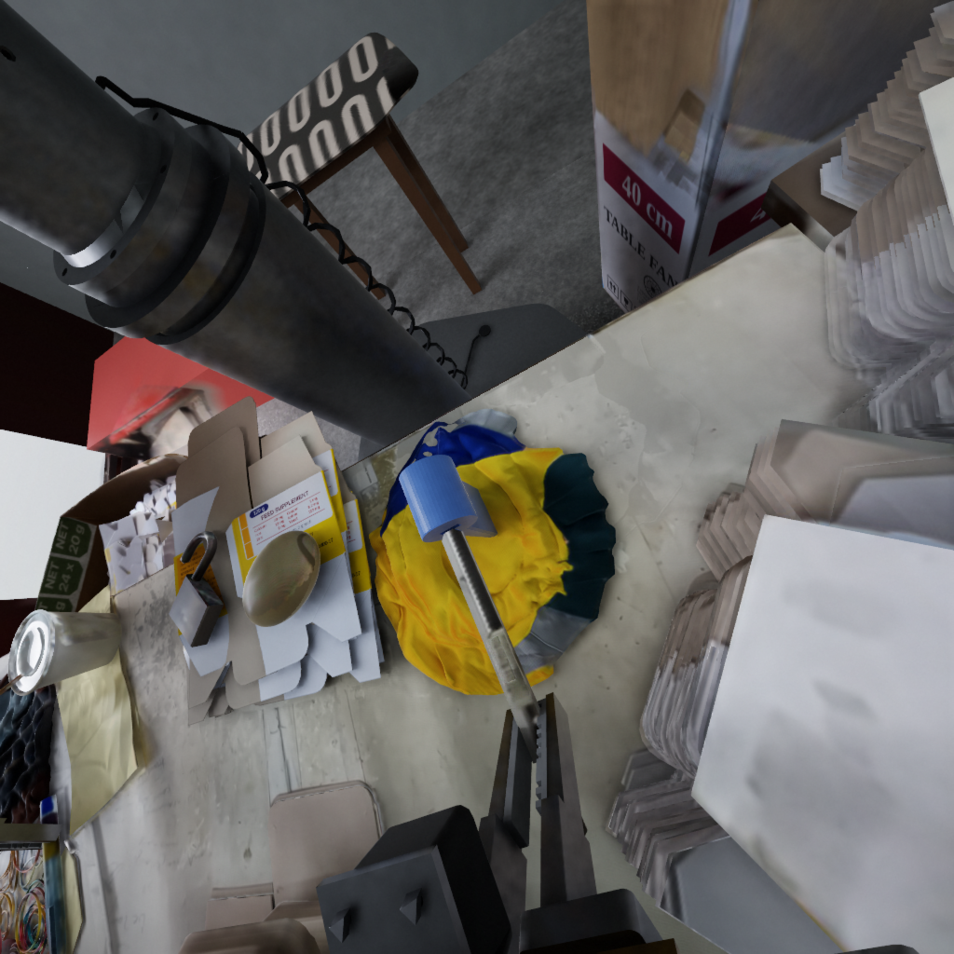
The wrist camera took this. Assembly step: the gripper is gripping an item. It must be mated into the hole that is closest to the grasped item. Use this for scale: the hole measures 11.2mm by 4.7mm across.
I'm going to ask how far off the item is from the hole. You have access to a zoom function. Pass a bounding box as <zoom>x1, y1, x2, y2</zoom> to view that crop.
<zoom>390, 500, 500, 610</zoom>
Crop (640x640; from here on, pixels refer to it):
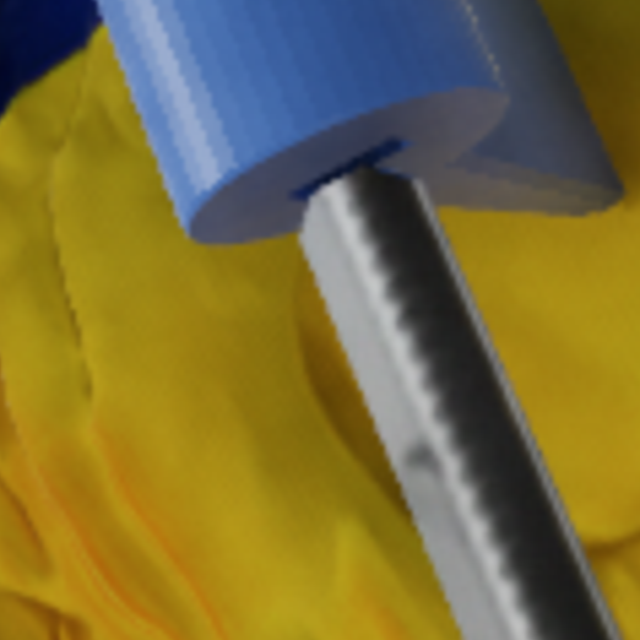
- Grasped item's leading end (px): [349, 180]
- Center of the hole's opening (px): [350, 169]
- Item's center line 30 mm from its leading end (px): [496, 529]
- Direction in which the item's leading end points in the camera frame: [-0.41, -0.85, 0.33]
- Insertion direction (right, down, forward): [-0.39, -0.85, 0.35]
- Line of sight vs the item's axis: 77°
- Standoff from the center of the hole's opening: 2.8 mm
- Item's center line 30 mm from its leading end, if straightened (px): [492, 531]
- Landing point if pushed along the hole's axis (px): [336, 149]

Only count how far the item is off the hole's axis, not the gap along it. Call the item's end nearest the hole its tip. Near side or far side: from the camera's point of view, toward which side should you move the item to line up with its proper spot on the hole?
Far side

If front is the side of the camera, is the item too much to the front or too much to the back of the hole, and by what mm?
Too much to the front, 7.5 mm.

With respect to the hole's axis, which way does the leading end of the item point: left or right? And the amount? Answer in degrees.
Left, 1°

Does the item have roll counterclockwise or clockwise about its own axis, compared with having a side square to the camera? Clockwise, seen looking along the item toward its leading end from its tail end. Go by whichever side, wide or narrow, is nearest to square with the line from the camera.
Counterclockwise
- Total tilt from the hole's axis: 1°
